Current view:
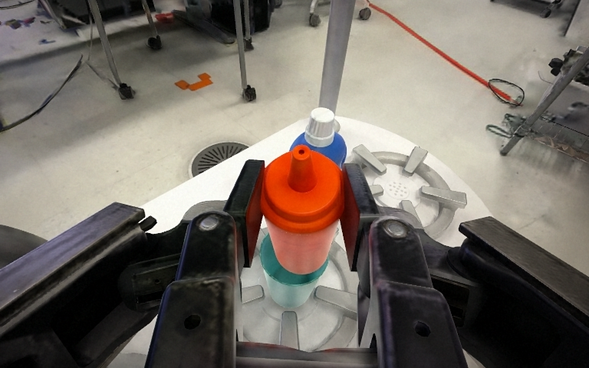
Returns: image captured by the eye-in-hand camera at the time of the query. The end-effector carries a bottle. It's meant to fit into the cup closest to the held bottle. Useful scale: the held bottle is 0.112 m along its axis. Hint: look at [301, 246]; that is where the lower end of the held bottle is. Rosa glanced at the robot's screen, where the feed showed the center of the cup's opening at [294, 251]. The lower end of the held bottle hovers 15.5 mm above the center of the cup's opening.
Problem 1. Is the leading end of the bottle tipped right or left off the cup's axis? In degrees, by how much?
right, 2°
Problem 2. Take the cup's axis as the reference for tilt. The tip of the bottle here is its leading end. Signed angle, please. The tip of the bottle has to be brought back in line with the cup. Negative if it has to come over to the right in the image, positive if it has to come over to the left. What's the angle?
2°
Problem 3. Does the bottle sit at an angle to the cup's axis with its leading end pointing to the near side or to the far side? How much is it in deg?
far side, 13°
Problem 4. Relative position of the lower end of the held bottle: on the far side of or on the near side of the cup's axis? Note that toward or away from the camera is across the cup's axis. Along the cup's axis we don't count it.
near side
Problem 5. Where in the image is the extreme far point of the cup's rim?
[298, 223]
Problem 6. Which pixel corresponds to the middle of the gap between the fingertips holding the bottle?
[301, 181]
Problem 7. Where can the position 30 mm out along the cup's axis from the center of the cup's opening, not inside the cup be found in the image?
[297, 229]
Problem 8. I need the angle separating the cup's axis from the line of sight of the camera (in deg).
27°
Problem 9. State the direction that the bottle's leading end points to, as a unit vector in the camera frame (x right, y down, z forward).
[0.02, 0.46, 0.89]
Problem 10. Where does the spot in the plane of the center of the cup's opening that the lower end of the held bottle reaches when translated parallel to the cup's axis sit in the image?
[300, 257]
